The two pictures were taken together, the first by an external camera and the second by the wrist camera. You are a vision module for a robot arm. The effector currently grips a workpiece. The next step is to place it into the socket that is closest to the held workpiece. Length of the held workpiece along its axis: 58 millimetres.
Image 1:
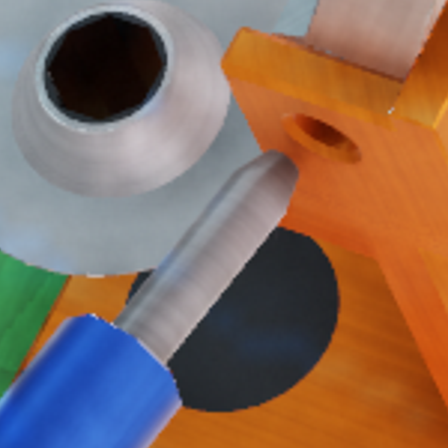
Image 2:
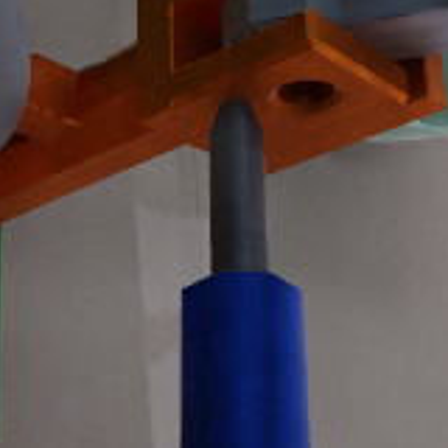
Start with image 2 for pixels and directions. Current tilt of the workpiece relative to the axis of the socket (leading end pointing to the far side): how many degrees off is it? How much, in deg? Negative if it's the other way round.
12
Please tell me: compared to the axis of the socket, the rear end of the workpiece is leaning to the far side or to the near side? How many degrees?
12 degrees to the near side
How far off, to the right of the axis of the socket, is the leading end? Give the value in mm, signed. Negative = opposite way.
-8.0
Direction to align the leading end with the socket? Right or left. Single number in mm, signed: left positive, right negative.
-8.0
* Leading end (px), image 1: [284, 161]
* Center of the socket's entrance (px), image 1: [321, 137]
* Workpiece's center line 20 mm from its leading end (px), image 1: [154, 323]
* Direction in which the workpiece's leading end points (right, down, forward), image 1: [0.57, -0.73, 0.38]
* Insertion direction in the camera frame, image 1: [0.42, -0.84, 0.34]
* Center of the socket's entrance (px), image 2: [305, 96]
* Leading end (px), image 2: [235, 107]
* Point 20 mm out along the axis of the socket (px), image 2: [316, 265]
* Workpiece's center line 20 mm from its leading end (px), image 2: [239, 261]
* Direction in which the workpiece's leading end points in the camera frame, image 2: [0.01, -0.88, 0.48]
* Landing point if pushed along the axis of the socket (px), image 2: [235, 99]
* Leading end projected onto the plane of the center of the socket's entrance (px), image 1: [289, 152]
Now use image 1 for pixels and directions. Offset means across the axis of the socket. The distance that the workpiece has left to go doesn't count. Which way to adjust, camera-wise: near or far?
Near.
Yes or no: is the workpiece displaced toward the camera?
No
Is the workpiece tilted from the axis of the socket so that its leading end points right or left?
Right
